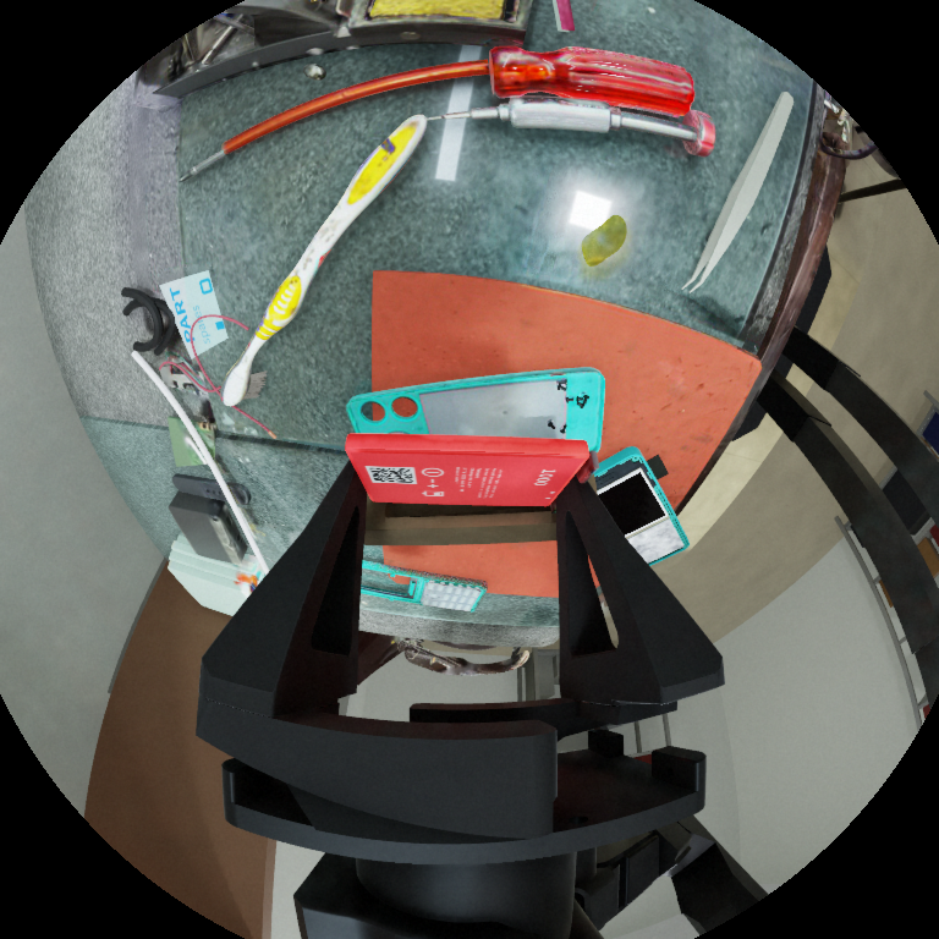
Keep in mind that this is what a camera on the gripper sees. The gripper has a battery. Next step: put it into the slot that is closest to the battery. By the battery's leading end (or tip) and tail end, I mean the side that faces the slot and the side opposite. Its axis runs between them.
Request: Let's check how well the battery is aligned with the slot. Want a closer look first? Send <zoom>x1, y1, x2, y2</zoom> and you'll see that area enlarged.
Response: <zoom>300, 360, 640, 700</zoom>
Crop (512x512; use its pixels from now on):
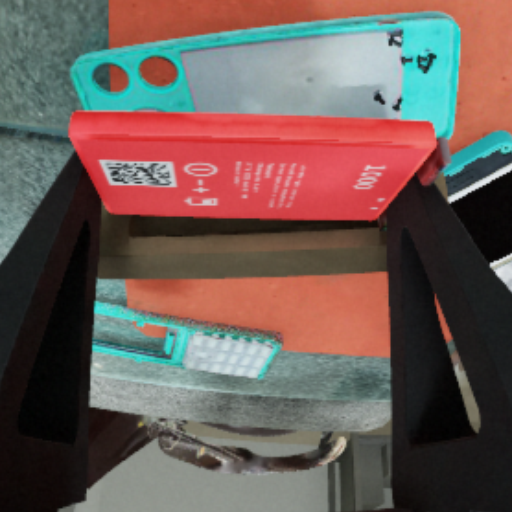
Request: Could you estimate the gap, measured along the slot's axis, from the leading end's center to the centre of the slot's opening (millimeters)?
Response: 9.5
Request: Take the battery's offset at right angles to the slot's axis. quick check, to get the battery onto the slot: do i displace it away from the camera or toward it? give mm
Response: away from the camera, 2.8 mm
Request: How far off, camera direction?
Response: 2.8 mm too close to the camera.
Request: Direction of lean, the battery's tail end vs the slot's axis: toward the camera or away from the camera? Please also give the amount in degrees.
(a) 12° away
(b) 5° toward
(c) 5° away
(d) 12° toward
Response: d
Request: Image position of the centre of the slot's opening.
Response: (255, 216)
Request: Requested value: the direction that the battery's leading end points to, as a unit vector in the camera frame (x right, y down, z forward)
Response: [-0.07, 0.42, 0.91]
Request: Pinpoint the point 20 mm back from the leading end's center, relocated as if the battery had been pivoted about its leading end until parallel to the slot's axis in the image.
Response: (234, 166)
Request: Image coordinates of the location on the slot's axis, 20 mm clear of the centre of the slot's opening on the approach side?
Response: (241, 177)
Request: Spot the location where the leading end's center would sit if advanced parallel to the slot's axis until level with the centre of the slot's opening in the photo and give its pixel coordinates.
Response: (255, 226)
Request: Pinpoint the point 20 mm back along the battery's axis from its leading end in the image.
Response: (254, 177)
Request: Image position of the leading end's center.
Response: (249, 210)
